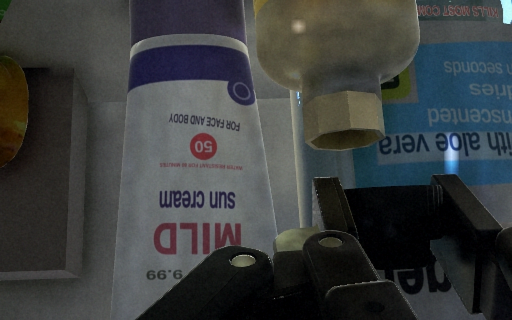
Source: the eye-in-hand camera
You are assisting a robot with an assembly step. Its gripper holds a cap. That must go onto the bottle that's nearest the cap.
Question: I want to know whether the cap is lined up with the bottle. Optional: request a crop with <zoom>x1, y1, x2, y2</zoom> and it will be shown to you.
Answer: <zoom>190, 20, 480, 310</zoom>
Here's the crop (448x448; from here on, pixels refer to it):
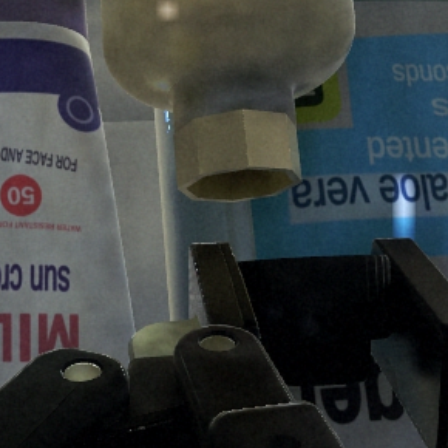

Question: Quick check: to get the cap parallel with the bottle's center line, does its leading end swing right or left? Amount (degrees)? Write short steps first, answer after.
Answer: Leading end at [306, 259]
20 mm back along its center line: [313, 377]
If it were straight, that would be at [319, 377]
The difference has a component of 5.2 px left
At about 6.09 px/mm, that's 5.2 / 6.09 = 0.9 mm
Its back end leans asin(0.9 / 20) = 3° that way, so its leading end points right
So: Left, 3°

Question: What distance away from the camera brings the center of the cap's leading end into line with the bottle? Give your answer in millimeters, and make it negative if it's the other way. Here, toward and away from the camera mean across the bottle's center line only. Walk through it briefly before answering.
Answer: Leading end at [306, 259], bottle at [240, 185]
Gap along the axis ≈ 14.6 mm
Pushed straight on, it lands at [297, 178]
Its miss has a component of 0.8 px closer to the camera
Scale that way ≈ 1.6 px/mm
Offset = 0.8 / 1.6 = 0.5 mm
So: +0.5

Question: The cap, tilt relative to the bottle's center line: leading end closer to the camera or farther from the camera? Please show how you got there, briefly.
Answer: If it were straight, the cap would be seen about 78° from end-on
It's seen about 88° from end-on
Its back end leans 88 - 78 = 10° farther from the camera, so its leading end points closer to the camera
So: Closer
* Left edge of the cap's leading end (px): [226, 263]
